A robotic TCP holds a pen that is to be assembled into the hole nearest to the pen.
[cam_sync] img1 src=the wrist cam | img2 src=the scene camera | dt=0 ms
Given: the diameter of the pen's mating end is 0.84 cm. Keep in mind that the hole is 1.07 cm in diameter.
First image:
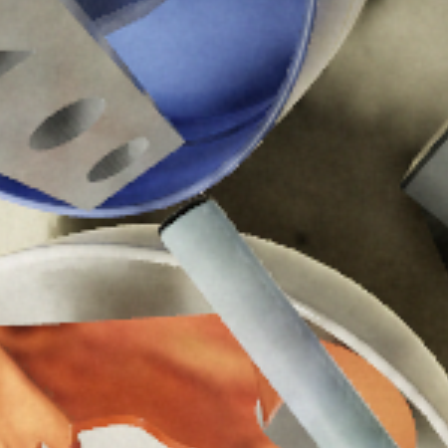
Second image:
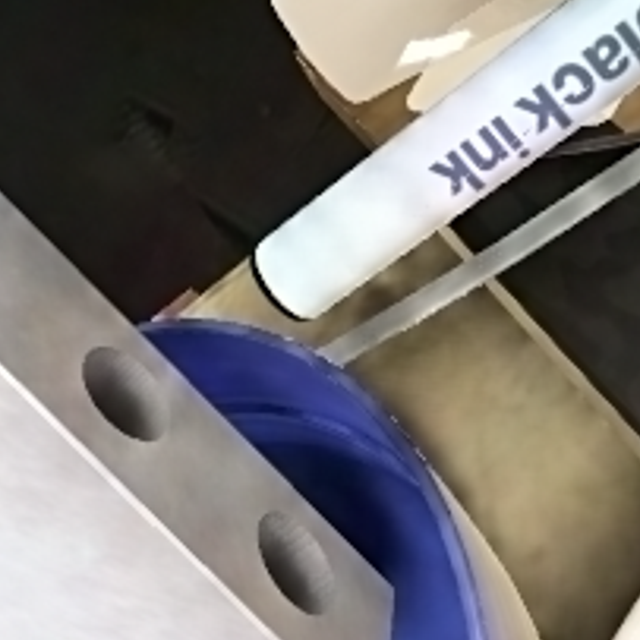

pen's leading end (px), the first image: (182, 212)
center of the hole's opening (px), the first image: (67, 124)
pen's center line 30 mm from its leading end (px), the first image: (321, 396)
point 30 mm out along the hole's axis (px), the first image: (217, 314)
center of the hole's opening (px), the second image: (128, 393)
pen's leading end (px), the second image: (277, 288)
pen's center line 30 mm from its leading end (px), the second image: (563, 71)
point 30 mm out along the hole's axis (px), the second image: (363, 183)
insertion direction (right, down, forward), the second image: [-0.68, 0.62, 0.39]
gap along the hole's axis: 16.6 mm
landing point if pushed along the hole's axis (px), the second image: (159, 390)
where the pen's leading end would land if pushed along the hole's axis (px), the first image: (102, 109)
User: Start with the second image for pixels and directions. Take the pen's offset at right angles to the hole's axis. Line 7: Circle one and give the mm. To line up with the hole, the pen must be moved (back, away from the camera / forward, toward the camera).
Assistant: Forward, toward the camera, 4.5 mm
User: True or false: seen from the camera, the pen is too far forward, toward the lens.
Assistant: False
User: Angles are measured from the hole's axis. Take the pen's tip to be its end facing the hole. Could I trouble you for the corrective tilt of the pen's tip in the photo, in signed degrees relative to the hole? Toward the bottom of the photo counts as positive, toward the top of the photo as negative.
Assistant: +4°
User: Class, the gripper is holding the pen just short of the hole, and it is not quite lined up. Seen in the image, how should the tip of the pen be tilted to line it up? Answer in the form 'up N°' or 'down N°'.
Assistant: down 4°
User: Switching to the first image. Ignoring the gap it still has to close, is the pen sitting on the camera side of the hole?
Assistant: No
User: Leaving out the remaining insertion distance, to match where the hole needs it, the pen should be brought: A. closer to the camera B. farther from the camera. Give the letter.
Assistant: A
